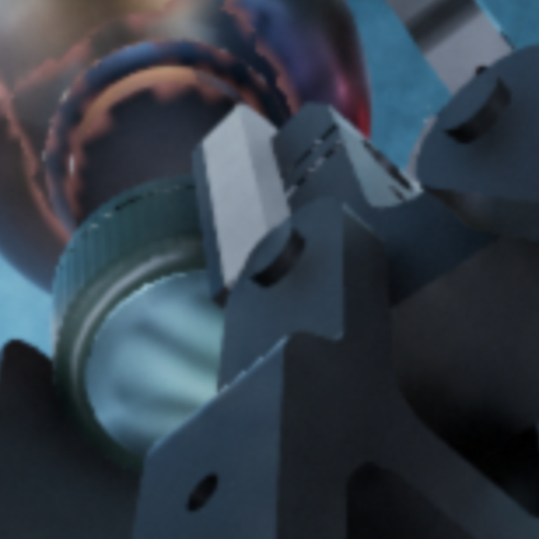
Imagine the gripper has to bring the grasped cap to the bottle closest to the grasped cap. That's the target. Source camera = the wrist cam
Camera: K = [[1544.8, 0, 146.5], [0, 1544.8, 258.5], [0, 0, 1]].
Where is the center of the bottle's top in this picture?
[176, 188]
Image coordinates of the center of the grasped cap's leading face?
[185, 292]
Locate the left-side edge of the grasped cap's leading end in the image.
[52, 297]
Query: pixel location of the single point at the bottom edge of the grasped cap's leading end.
[180, 403]
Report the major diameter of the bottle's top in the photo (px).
213 px
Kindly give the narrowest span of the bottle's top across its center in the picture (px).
205 px
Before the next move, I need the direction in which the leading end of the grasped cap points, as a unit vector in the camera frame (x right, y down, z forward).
[-0.09, -0.48, 0.87]
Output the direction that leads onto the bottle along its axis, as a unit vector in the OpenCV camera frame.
[-0.04, -0.26, 0.96]
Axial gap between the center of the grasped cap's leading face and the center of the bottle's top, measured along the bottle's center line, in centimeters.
Can't tell exactly when looking along the axis: probably 0.50 to 2.50 cm. A look from the side would settle it.
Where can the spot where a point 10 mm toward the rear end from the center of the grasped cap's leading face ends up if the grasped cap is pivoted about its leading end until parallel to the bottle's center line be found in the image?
[191, 320]
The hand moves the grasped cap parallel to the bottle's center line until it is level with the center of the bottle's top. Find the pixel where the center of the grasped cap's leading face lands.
[174, 246]
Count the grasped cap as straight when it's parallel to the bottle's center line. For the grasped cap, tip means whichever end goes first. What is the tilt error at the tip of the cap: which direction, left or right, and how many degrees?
Left, 2.8°
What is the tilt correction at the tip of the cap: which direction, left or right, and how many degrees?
Right, 2.8°
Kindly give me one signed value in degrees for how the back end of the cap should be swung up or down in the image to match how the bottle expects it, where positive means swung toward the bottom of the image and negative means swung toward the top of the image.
-13.8°
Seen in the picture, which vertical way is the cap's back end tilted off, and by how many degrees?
Down, 13.8°
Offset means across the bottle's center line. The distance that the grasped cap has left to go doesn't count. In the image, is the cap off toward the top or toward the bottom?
Bottom
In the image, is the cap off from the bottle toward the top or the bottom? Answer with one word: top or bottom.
bottom
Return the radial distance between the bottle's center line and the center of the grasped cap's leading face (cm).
0.71 cm
